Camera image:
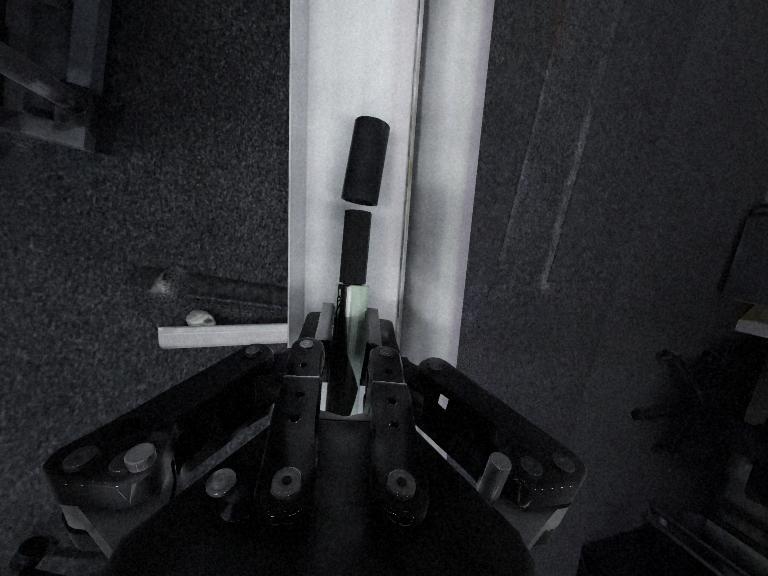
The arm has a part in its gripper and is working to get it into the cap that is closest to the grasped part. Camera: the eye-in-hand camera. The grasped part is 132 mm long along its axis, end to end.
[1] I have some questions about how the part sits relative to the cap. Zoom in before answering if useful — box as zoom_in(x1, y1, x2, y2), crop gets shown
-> zoom_in(280, 180, 410, 310)
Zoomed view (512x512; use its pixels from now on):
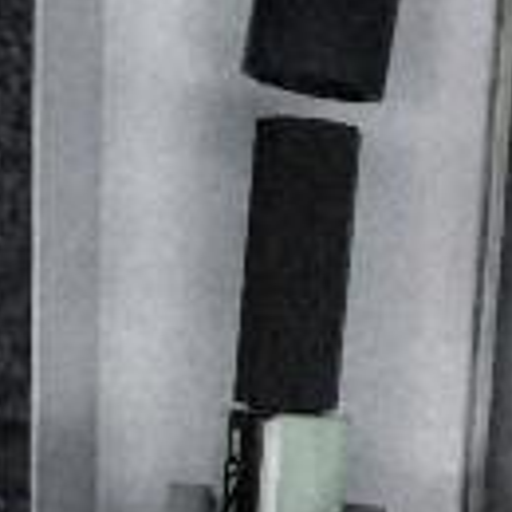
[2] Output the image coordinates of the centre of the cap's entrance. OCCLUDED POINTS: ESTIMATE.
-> (311, 87)
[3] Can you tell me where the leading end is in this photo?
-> (309, 125)
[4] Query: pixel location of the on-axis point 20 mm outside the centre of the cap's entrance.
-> (285, 239)
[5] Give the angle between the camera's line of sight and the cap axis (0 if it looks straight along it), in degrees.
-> 82 degrees
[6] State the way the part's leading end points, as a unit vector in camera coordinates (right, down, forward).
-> [0.09, -0.99, -0.08]
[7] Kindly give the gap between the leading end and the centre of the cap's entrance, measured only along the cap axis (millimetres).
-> 5.3 mm
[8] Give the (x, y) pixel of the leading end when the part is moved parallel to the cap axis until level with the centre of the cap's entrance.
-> (316, 84)
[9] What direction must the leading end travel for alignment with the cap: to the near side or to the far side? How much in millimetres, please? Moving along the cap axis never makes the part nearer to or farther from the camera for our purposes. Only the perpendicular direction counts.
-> Unclear from this view: probably between 10.0 mm to the near side and 6.0 mm to the far side. I'd look again from closer, or from another side.
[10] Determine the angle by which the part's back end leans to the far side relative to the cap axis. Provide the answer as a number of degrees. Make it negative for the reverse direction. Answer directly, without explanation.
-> -3
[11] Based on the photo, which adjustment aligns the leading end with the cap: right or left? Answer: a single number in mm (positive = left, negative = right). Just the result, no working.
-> 0.6
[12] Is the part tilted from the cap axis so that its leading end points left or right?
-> Left
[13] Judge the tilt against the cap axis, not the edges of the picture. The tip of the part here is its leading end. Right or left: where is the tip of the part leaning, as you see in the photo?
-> left
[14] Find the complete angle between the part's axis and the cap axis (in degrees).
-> 6 degrees
